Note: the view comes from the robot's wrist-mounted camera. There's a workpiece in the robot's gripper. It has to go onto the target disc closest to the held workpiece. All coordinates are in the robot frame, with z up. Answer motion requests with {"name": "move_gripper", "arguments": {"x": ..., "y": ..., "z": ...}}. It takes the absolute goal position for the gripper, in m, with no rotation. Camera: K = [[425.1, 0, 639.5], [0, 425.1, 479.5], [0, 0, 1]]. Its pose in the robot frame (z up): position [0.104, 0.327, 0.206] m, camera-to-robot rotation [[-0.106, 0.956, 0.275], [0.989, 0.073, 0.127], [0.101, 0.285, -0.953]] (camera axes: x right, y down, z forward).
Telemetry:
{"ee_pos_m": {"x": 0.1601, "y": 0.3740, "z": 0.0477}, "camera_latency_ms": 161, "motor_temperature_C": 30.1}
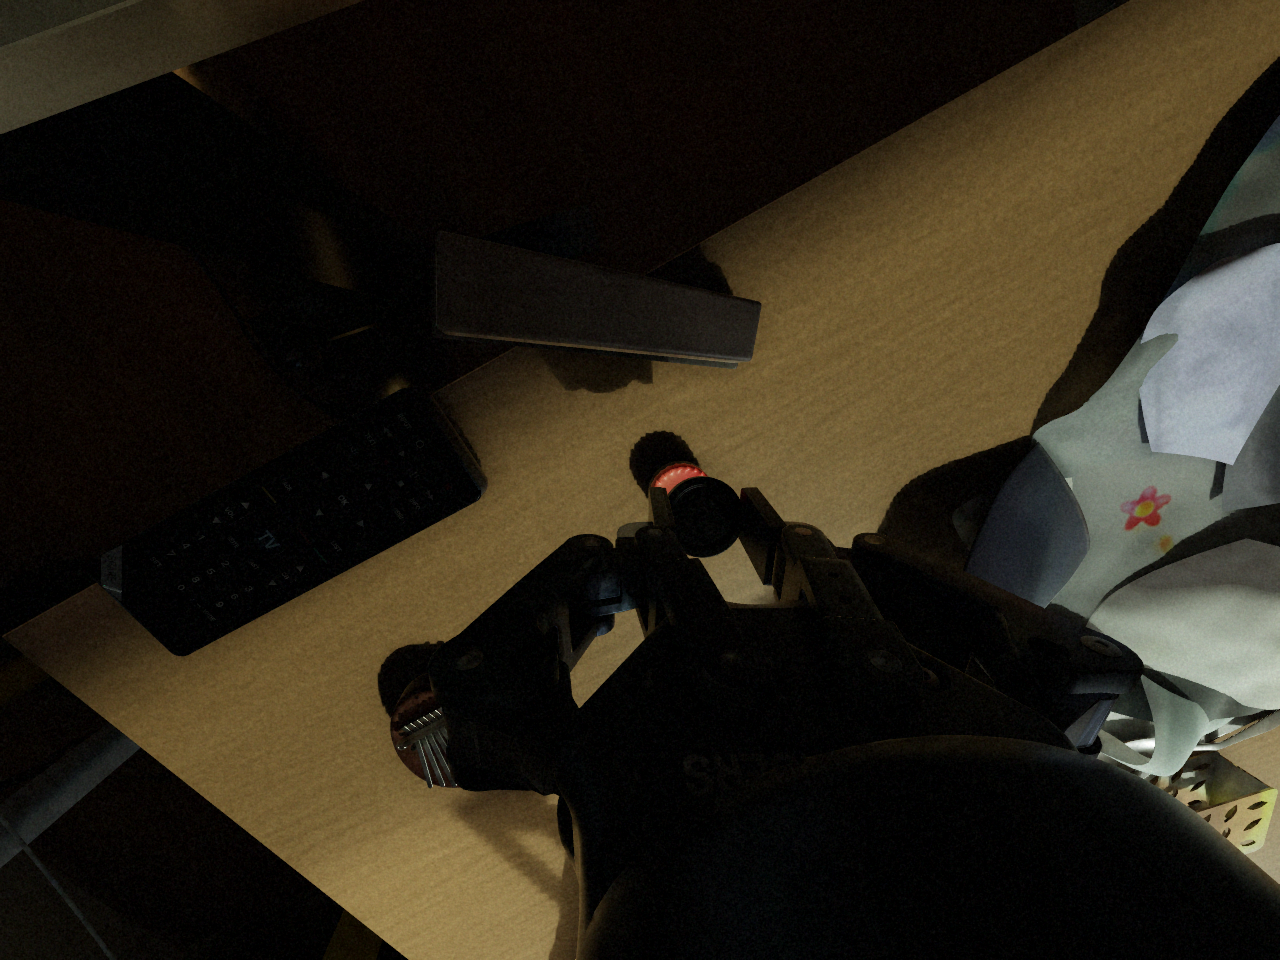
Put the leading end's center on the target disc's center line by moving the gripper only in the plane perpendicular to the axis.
{"name": "move_gripper", "arguments": {"x": 0.1643, "y": 0.3742, "z": 0.0477}}
